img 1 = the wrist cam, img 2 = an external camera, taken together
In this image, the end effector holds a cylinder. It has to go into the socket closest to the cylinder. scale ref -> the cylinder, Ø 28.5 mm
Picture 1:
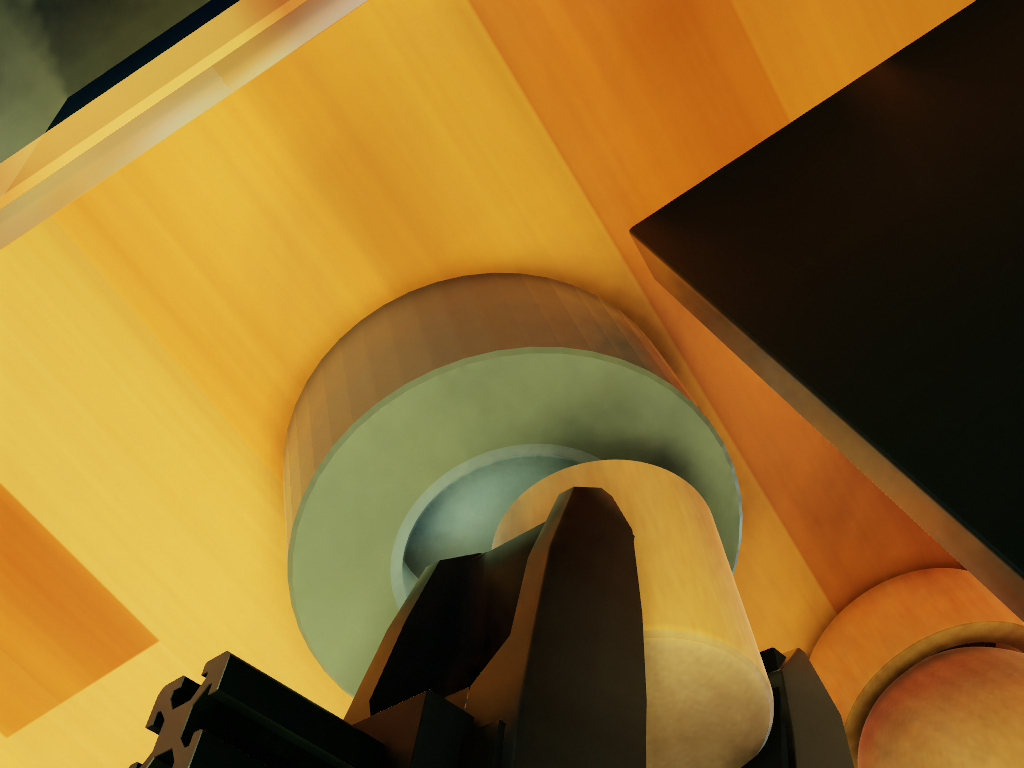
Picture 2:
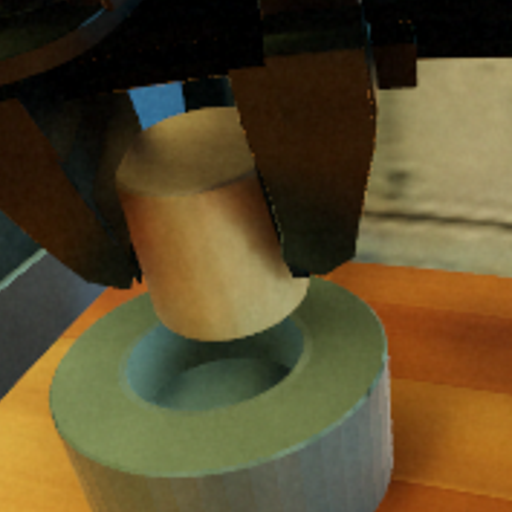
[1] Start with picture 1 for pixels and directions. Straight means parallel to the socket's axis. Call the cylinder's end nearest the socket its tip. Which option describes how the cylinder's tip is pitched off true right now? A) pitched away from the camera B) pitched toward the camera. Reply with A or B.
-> B

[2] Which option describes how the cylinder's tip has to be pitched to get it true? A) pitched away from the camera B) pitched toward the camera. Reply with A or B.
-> A

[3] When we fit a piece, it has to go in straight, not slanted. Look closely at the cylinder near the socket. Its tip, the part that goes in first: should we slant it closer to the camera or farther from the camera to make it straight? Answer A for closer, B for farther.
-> B

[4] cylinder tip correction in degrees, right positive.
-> -8.3

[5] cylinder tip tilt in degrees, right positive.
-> 8.3

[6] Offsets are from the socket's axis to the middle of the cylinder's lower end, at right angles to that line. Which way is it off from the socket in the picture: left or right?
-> Right

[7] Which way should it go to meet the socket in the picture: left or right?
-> Left

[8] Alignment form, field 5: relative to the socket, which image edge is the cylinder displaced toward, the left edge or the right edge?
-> Right edge

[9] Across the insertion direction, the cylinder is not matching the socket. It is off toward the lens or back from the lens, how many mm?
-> Toward the lens, 2.0 mm.

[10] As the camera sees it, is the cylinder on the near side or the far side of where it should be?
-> the near side

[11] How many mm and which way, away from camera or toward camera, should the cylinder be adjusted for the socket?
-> 2.0 mm away from the camera.
